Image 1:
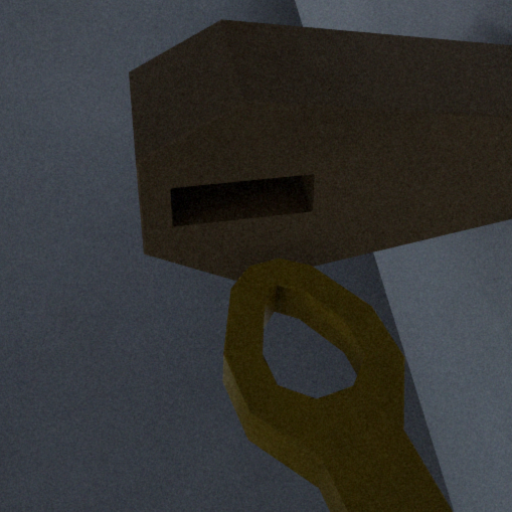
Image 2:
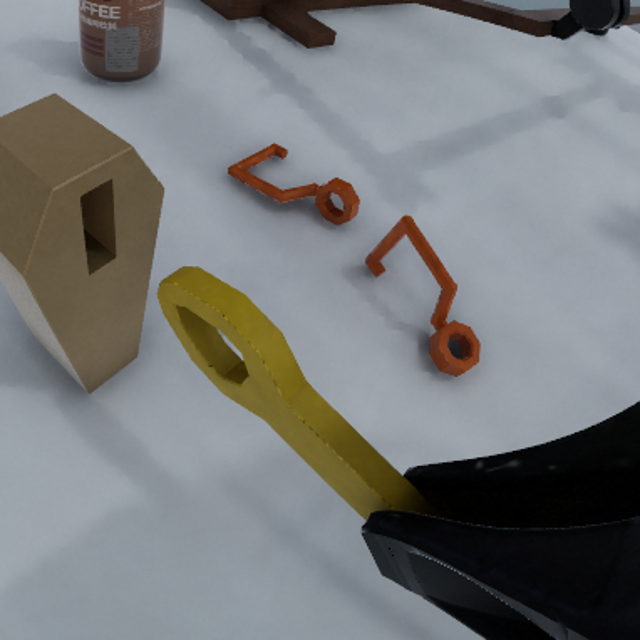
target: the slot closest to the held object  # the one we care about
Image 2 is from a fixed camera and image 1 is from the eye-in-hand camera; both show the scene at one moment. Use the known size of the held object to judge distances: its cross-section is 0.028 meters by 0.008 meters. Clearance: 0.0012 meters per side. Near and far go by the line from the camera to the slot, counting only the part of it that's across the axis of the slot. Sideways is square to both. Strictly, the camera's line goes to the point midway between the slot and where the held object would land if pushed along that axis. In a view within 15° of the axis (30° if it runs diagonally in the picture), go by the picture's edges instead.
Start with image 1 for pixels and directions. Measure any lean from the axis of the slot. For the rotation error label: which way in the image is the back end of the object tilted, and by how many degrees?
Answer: Right, 11.6°
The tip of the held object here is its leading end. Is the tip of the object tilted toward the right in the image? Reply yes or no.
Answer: no
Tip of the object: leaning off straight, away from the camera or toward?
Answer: Toward
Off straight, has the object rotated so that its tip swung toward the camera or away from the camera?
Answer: Toward the camera
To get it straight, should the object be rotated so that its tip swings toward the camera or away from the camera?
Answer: Away from the camera
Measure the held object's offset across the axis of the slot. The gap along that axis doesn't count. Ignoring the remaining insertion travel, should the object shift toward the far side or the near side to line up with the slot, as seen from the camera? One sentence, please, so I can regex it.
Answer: It should shift toward the far side.
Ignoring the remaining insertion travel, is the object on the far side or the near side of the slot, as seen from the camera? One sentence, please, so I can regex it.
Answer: It is on the near side.
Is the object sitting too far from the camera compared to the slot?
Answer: No
